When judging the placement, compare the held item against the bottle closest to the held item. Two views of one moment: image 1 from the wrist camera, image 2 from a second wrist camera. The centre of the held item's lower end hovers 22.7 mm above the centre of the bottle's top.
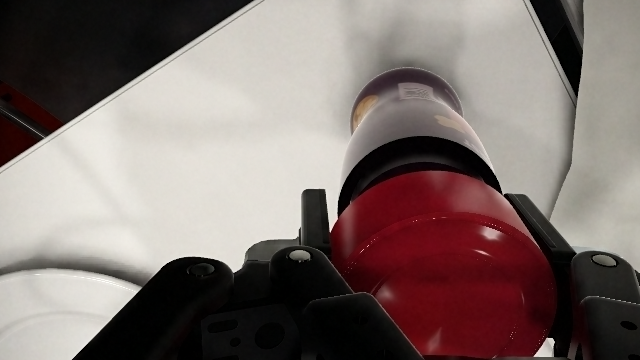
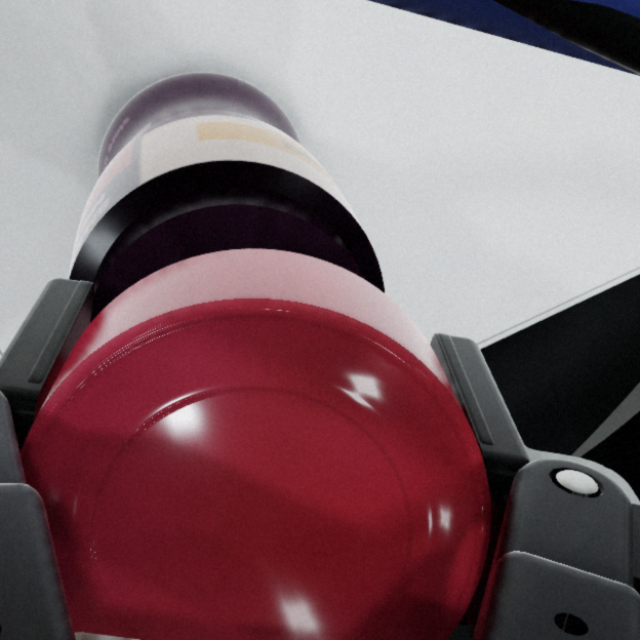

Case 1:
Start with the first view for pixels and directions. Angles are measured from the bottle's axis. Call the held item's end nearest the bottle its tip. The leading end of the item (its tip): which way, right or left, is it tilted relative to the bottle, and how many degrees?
Left, 5°

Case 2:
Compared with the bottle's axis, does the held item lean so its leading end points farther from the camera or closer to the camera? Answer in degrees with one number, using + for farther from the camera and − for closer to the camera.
-4

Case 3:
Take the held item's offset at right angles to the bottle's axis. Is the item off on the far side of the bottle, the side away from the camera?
No

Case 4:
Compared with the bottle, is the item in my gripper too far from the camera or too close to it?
It's too close to the camera.
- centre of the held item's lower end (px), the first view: (424, 262)
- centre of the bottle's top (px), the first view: (422, 231)
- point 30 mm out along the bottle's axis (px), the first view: (431, 289)
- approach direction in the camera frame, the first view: [0.08, -0.38, 0.92]
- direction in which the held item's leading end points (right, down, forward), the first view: [-0.02, -0.42, 0.91]
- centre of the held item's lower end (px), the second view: (253, 443)
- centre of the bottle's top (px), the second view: (233, 346)
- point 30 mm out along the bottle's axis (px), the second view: (252, 449)
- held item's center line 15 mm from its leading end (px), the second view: (252, 502)
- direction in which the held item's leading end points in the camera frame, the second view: [-0.04, -0.23, 0.97]
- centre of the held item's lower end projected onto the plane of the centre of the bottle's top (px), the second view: (239, 367)
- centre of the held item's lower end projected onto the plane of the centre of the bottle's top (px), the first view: (418, 221)

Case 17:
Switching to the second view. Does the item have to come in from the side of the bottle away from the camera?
Yes

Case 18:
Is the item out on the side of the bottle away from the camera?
Yes

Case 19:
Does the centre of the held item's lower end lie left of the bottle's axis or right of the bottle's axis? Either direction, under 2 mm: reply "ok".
ok
